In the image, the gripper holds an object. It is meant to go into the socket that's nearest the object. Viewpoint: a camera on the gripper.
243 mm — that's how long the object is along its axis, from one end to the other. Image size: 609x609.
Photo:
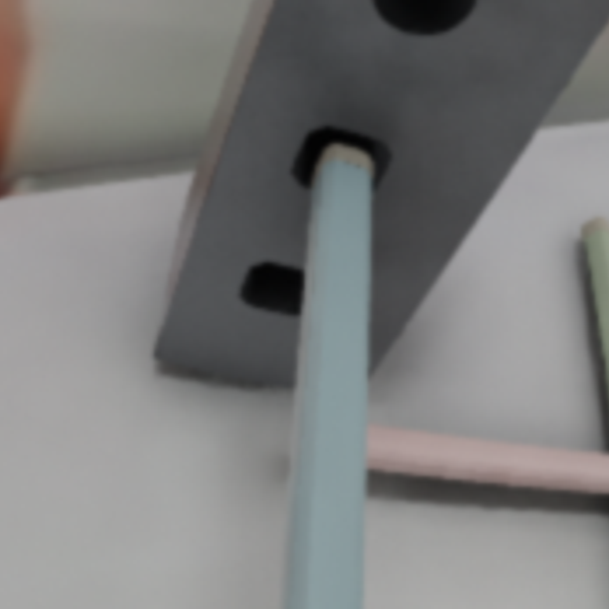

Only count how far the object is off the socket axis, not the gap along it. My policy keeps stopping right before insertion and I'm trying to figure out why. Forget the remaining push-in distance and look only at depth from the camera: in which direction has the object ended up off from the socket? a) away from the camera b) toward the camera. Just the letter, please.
b
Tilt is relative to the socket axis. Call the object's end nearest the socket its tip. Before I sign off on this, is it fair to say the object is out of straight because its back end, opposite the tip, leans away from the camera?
No
